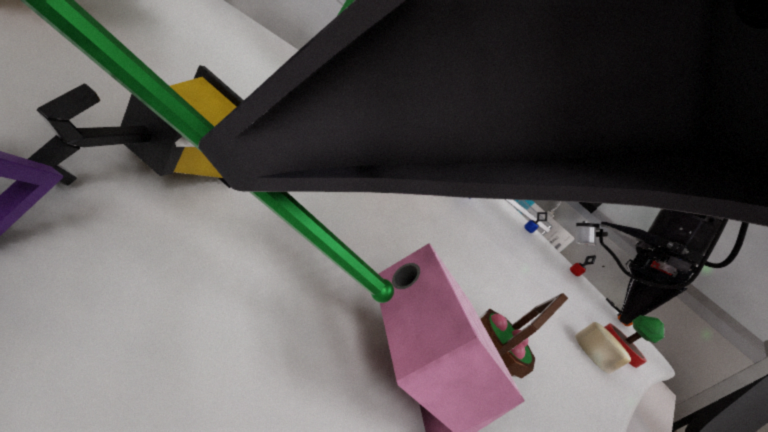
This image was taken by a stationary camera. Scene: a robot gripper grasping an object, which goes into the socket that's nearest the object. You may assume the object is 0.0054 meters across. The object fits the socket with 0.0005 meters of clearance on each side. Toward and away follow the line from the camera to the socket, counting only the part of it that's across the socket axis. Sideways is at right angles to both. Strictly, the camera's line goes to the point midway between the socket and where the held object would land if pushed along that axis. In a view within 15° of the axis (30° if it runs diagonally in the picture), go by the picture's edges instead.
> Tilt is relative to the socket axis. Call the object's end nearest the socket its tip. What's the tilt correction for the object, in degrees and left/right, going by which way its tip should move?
5° left
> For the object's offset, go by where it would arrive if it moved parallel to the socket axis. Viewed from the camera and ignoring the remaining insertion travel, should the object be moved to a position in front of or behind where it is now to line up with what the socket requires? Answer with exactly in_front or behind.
behind
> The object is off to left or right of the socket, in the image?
Left
